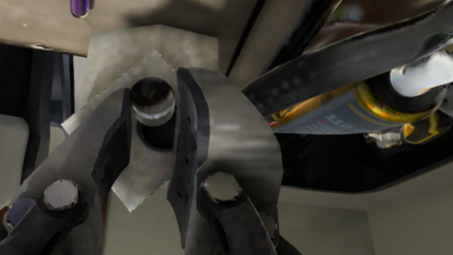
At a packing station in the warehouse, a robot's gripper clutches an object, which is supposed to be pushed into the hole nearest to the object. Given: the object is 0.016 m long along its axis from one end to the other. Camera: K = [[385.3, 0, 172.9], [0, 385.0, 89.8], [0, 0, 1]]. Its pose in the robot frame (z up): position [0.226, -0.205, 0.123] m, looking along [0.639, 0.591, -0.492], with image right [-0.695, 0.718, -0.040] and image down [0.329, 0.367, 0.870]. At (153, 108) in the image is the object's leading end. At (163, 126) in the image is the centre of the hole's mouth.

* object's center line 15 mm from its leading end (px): (152, 97)
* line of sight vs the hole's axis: 8°

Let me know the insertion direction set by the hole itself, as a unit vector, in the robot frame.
[0.70, 0.65, -0.28]

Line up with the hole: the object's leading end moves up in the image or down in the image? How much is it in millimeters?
down, 4.6 mm
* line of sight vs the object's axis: 14°

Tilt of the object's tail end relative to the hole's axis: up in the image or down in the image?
up

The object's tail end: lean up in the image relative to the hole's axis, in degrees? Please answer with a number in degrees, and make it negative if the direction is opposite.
+3

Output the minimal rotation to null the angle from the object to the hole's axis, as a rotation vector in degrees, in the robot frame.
[-2, 3, 1]
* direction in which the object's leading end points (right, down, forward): [-0.03, 0.28, 0.96]

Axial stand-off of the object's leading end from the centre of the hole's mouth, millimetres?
Hard to tell from nearly end-on: about 8 to 25 mm. A side view would settle it.
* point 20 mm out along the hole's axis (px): (162, 119)

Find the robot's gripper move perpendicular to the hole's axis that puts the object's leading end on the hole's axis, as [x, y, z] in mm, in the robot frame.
[-1.5, 3.4, 4.3]
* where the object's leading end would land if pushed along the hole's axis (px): (155, 115)
